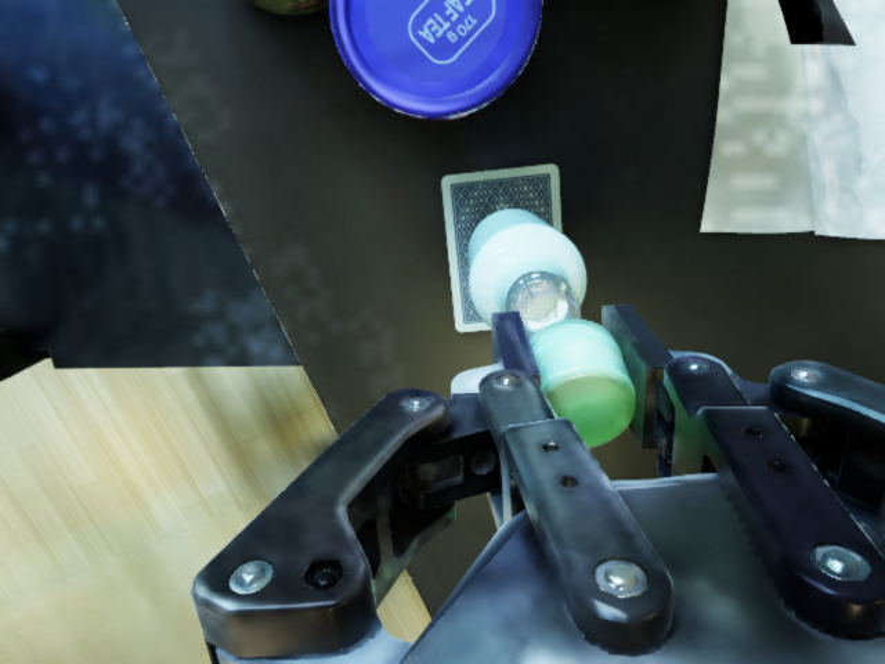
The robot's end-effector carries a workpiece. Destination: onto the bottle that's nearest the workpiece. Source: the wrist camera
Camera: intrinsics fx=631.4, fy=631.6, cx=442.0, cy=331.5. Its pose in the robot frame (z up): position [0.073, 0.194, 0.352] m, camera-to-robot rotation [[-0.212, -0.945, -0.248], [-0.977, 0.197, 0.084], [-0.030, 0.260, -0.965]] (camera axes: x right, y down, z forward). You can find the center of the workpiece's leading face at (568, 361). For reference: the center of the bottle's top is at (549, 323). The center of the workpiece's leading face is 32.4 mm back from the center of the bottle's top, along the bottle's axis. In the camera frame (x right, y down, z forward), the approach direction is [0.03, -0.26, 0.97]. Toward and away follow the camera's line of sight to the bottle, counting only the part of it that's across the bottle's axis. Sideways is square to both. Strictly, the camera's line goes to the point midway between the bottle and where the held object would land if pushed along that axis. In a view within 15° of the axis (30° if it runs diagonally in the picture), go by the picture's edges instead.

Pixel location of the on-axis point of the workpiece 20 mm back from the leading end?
(584, 410)
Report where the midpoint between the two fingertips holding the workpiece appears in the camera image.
(559, 343)
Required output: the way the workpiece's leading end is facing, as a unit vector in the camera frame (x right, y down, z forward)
[-0.01, -0.53, 0.85]
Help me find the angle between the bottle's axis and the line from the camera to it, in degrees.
16°
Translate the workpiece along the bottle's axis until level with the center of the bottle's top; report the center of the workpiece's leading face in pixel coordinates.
(551, 328)
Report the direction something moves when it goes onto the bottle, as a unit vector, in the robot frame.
[0.00, 0.00, -1.00]
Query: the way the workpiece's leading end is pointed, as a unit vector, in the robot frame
[0.30, -0.02, -0.95]
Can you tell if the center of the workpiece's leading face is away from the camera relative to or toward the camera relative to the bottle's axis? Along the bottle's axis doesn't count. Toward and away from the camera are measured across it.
away
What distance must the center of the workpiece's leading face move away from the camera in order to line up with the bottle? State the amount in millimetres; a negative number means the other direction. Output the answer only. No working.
-1.7
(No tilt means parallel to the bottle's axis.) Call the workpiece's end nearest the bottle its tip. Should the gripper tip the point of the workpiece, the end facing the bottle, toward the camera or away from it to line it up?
Away from it
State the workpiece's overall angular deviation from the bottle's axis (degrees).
17°
